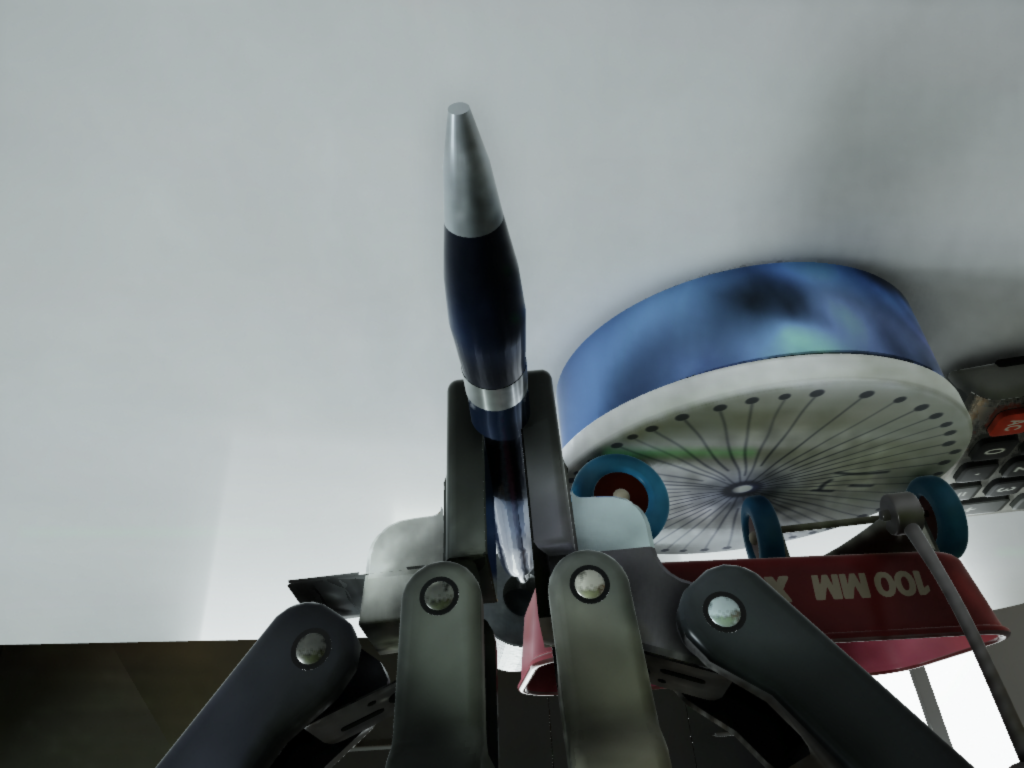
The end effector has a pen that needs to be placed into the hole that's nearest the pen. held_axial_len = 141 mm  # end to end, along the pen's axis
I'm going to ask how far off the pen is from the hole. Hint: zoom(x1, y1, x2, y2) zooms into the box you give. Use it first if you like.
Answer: zoom(450, 510, 600, 660)
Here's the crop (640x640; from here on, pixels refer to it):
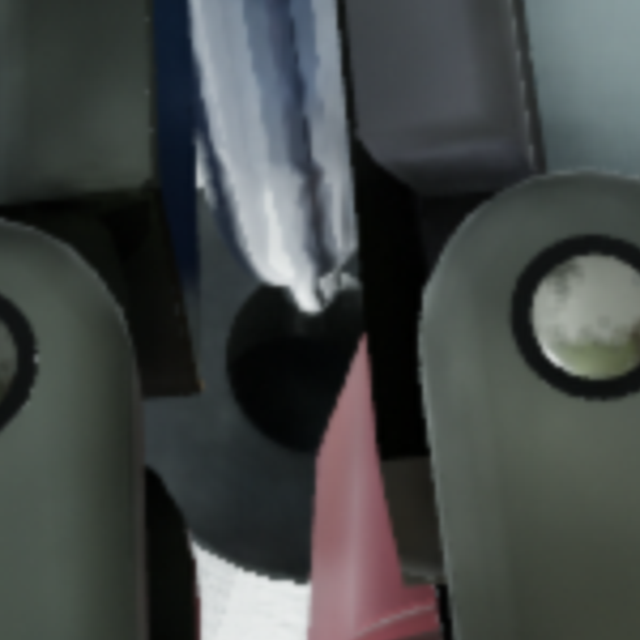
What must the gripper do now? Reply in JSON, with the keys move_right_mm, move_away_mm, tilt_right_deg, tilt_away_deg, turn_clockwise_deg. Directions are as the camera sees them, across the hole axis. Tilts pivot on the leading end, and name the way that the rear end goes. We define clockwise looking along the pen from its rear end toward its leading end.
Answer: {"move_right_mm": 1.7, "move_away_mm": -2.6, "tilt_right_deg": 9, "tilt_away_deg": -1, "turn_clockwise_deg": 0}
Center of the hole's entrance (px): (314, 359)
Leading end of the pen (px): (311, 285)
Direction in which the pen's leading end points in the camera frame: [0.06, 0.59, 0.80]
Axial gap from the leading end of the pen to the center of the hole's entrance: 6 mm
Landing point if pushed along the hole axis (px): (302, 313)
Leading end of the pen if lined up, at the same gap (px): (323, 331)
